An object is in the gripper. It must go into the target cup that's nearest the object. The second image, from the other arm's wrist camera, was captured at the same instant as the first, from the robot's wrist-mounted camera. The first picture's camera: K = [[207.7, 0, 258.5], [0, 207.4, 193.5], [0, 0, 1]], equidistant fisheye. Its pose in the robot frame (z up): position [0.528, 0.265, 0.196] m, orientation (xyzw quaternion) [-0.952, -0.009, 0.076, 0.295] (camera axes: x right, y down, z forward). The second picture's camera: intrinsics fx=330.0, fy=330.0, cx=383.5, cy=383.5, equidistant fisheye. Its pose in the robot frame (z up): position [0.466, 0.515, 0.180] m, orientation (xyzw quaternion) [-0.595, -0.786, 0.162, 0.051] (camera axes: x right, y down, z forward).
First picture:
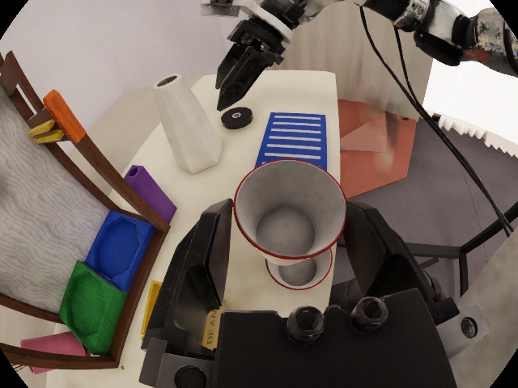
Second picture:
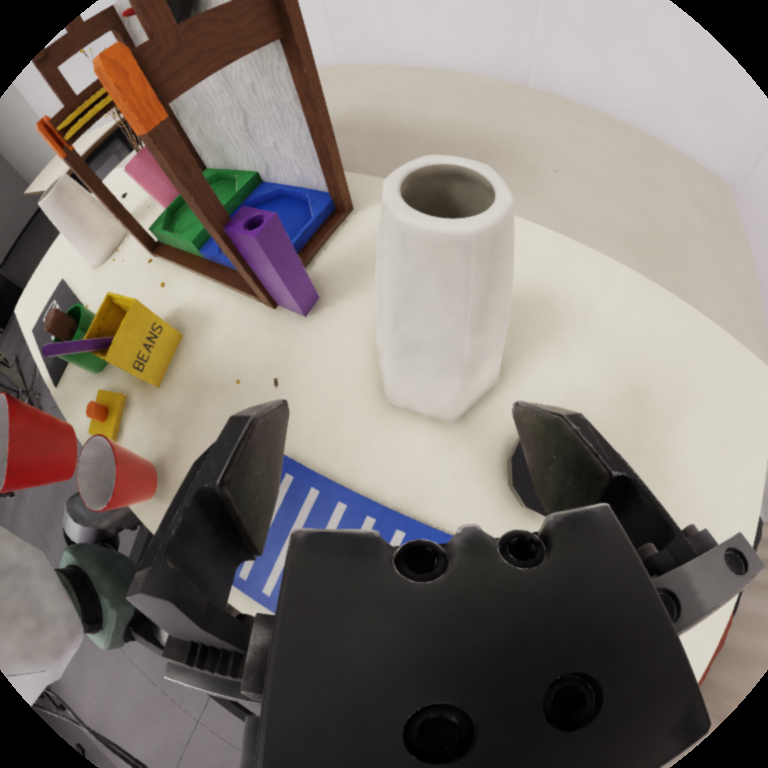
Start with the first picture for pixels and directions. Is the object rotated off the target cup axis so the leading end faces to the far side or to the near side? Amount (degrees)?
Far side, 1°

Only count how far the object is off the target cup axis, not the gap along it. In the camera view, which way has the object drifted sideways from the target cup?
To the left

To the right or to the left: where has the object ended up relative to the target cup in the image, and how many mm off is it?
To the left, 11.0 mm

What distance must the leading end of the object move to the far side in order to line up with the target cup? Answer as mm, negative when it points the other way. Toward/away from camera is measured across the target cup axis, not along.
-2.5

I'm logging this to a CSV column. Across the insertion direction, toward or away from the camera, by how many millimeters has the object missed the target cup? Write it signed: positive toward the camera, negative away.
-2.5

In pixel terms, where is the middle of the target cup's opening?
(299, 256)

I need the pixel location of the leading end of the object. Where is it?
(284, 240)

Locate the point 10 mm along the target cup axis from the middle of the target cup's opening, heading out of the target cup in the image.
(299, 253)

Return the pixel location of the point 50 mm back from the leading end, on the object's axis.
(292, 201)

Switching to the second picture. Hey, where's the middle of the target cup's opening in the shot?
(94, 472)

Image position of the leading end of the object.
(66, 451)

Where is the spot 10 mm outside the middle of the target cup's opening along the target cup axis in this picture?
(83, 470)

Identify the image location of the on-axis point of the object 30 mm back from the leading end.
(26, 446)

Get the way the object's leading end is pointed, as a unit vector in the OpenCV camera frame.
[0.16, 0.22, 0.96]

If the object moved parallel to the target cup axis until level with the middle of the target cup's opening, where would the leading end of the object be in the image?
(100, 459)

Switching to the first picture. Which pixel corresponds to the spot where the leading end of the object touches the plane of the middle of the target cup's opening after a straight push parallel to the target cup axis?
(285, 253)

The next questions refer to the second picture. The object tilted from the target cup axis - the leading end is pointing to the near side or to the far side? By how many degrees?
Near side, 3°

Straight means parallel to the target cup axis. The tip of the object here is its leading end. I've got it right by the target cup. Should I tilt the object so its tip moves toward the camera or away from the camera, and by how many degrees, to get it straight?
Tip away from the camera, 3°

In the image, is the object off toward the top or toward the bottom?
Top

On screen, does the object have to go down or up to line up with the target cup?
Down
